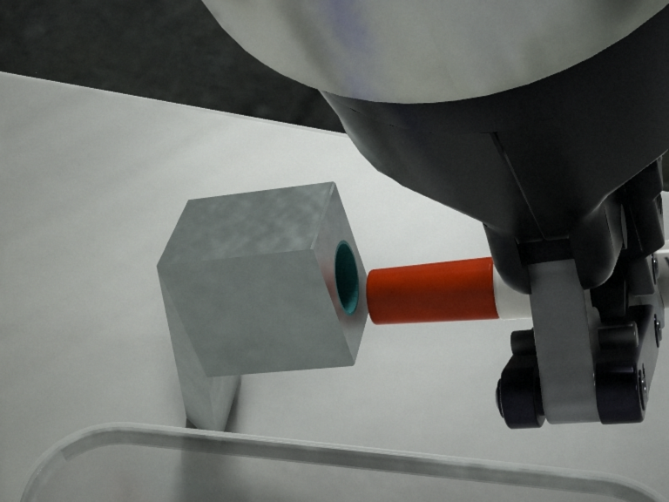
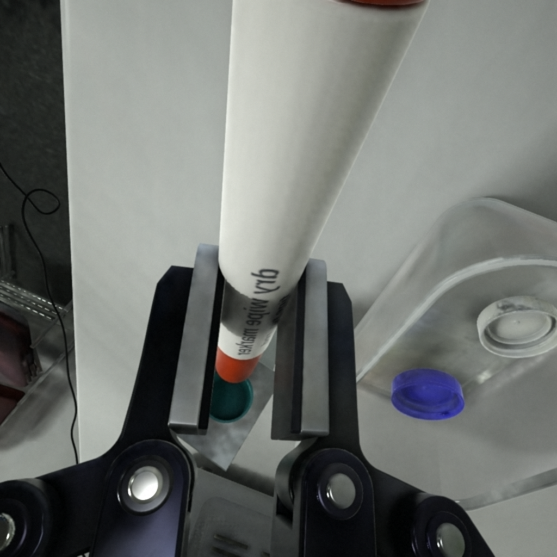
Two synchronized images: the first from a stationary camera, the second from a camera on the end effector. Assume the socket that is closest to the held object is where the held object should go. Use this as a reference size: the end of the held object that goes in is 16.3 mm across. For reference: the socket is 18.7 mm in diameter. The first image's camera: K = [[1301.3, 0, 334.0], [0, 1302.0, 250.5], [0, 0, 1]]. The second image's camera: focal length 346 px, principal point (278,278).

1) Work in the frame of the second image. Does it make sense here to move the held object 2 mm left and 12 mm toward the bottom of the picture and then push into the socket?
Not yet. Swing the held object's back end 3.5° toward the bottom of the picture, pivoting on its leading end. Then make that move, and push it straight in.
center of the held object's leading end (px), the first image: (372,297)
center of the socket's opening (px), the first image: (346,277)
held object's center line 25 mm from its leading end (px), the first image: (461,290)
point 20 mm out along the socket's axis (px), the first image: (418,270)
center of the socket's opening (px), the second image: (227,394)
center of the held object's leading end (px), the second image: (235,363)
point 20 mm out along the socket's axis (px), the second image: (230,386)
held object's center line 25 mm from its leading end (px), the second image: (240,343)
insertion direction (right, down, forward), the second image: [-0.18, 0.43, 0.88]
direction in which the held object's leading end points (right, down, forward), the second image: [-0.18, 0.49, 0.85]
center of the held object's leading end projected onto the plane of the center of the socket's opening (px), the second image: (234,365)
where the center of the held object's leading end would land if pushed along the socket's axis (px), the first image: (360,298)
